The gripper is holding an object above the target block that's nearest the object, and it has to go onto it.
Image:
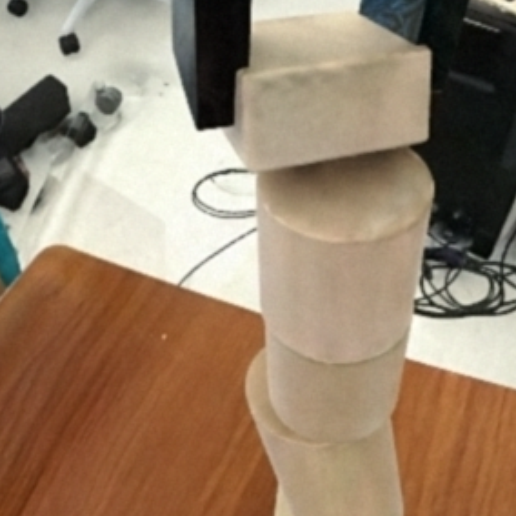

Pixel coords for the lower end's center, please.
(312, 124)
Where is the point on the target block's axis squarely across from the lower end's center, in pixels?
(347, 154)
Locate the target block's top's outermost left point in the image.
(255, 171)
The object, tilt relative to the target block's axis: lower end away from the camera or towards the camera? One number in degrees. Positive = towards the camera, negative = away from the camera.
13
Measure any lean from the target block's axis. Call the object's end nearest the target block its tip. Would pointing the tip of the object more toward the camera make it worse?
Yes
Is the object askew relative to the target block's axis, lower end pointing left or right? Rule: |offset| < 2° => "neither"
right
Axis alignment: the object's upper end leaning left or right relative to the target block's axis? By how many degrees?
5° left
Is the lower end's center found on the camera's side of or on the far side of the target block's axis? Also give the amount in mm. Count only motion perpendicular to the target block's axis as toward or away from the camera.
7.4 mm to the far side
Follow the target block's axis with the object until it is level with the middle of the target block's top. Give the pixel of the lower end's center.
(311, 146)
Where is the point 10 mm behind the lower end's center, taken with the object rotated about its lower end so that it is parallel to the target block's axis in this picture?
(314, 72)
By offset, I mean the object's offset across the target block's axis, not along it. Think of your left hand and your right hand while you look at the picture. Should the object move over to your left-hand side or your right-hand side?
It should move over to the right-hand side.
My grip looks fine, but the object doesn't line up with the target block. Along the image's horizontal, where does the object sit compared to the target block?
To the left of it.
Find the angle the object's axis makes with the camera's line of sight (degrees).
68
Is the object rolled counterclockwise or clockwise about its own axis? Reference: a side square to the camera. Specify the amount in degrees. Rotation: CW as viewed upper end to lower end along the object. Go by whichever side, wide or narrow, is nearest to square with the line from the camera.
19° counterclockwise
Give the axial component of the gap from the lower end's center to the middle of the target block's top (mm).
4.6
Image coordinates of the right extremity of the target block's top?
(435, 182)
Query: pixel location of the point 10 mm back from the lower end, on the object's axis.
(310, 65)
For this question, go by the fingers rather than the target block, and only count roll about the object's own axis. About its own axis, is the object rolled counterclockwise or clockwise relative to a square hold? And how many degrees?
1° counterclockwise
